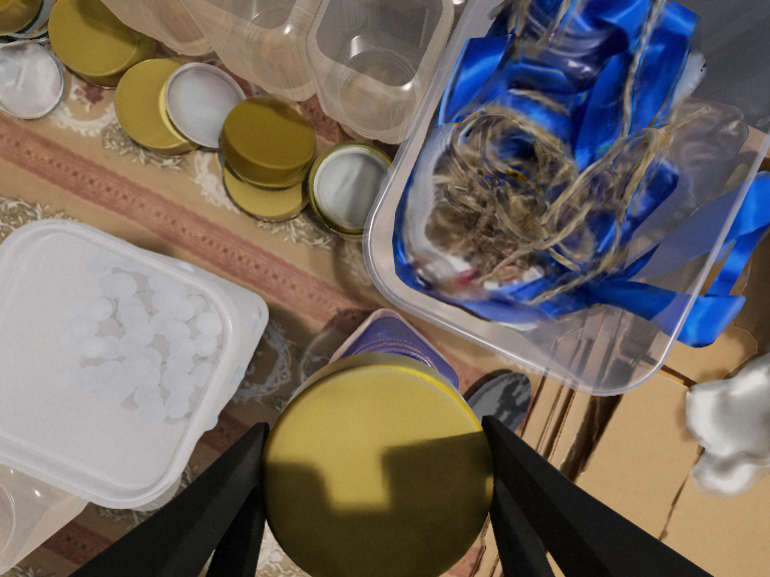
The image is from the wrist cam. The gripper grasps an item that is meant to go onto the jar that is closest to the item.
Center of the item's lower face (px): [377, 452]
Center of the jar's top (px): [391, 401]
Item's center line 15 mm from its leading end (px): [377, 481]
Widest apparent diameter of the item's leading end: 204 px
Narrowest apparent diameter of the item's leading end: 199 px
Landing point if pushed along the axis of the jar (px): [376, 379]

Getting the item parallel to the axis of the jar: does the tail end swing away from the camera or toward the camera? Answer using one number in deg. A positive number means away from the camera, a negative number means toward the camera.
-1

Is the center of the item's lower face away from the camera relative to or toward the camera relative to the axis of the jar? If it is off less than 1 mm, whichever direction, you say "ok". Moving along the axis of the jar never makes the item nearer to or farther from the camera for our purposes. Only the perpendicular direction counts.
Toward

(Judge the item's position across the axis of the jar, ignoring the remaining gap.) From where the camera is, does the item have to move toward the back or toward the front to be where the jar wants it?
back
